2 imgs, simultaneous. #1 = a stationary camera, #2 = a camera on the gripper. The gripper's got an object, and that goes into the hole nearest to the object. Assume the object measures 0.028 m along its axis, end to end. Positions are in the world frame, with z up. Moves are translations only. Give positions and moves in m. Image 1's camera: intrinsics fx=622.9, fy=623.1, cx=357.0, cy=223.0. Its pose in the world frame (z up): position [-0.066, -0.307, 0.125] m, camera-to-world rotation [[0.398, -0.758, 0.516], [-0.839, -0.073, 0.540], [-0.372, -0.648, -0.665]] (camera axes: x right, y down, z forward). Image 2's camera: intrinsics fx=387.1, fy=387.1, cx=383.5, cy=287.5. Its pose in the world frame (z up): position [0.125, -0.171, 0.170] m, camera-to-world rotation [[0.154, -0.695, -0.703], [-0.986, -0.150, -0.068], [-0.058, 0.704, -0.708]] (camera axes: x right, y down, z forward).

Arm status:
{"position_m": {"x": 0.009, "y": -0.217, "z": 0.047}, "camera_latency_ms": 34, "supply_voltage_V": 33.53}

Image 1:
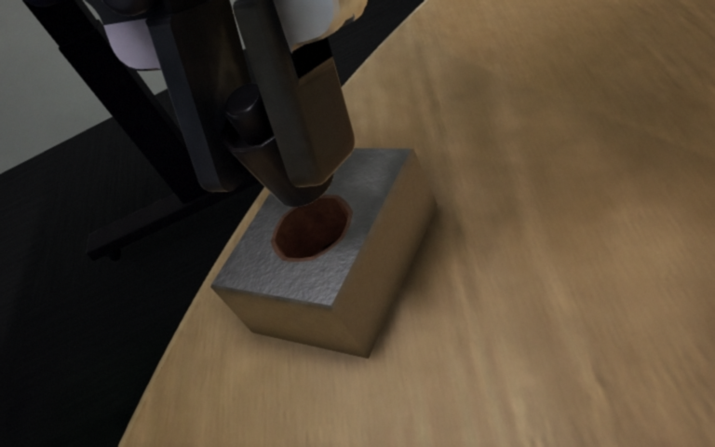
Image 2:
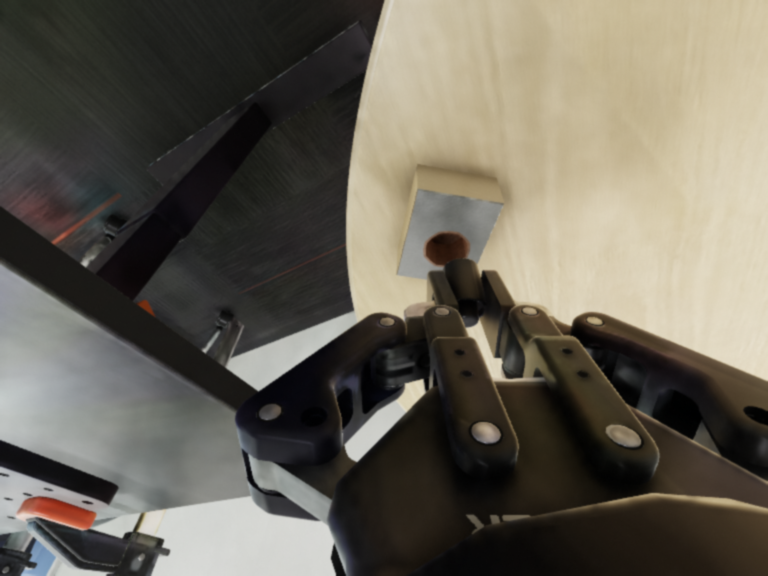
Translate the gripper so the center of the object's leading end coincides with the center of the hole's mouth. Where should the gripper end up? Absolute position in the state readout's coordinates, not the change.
{"x": 0.007, "y": -0.212, "z": 0.032}
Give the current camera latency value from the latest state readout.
34 ms
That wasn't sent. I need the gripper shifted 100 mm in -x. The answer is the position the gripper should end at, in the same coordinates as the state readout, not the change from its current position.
{"x": -0.091, "y": -0.217, "z": 0.047}
